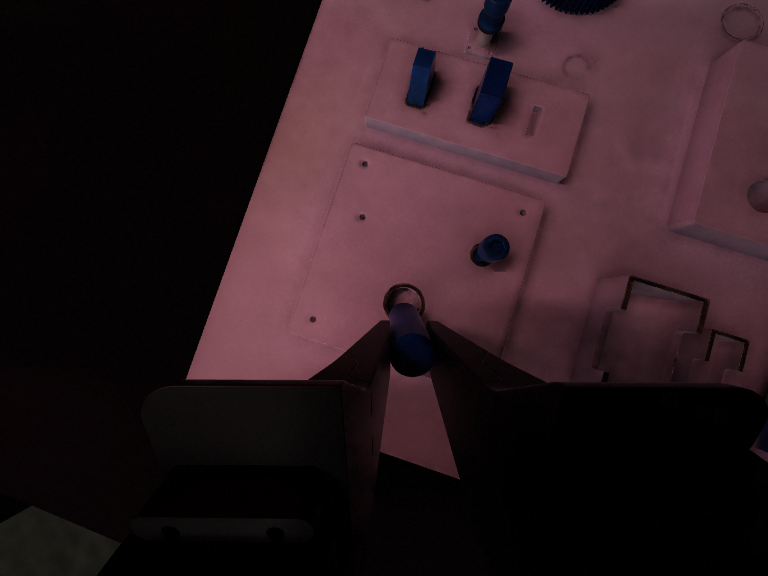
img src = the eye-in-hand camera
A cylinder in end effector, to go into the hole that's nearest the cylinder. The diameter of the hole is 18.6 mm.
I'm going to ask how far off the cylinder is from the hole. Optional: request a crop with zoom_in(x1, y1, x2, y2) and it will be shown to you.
zoom_in(350, 260, 470, 380)
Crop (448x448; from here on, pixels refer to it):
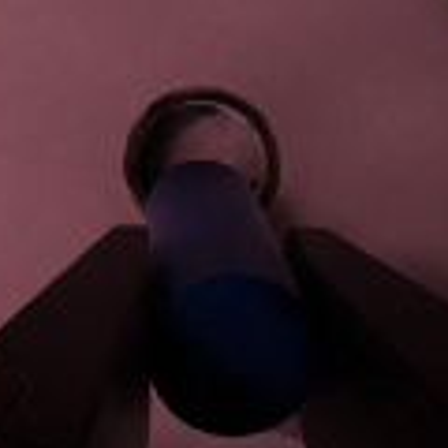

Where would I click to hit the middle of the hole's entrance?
(202, 165)

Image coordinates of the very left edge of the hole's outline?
(136, 165)

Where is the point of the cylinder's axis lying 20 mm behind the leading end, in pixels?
(211, 258)

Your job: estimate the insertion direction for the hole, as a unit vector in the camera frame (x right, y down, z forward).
[0.02, 0.07, 1.00]

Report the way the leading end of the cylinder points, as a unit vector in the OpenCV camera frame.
[0.01, -0.16, 0.99]

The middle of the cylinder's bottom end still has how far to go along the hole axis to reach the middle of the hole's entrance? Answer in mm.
Can't tell exactly when looking along the axis: about 1 to 16 mm. A look from the side would settle it.

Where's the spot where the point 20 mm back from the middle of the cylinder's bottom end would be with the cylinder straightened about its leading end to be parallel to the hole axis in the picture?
(211, 220)

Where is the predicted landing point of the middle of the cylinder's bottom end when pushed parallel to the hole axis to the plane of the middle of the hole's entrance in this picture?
(200, 212)

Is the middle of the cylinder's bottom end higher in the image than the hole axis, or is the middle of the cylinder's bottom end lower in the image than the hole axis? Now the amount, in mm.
7 mm lower

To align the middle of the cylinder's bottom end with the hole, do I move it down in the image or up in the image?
Up

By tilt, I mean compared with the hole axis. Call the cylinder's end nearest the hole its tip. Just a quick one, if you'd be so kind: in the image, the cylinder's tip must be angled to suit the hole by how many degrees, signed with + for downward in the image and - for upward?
+13°

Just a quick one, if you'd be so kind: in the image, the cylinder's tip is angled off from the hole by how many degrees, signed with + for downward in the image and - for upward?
-13°

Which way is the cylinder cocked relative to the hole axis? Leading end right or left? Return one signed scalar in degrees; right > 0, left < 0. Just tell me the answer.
0
